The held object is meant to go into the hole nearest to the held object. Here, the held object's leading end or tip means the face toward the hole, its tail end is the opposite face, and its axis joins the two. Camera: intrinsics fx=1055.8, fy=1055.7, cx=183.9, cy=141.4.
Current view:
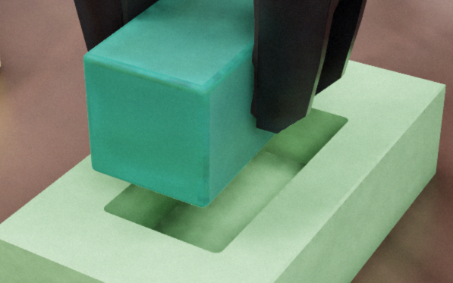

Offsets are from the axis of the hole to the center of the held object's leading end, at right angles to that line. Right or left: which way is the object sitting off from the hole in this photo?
left
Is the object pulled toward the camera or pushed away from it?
pushed
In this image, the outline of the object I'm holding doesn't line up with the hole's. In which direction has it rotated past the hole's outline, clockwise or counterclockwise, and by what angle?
Counterclockwise, 2°.
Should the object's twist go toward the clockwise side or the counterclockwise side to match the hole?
clockwise
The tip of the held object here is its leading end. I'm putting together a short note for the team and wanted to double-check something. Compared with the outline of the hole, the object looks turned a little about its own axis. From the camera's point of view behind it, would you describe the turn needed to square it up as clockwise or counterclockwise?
Clockwise
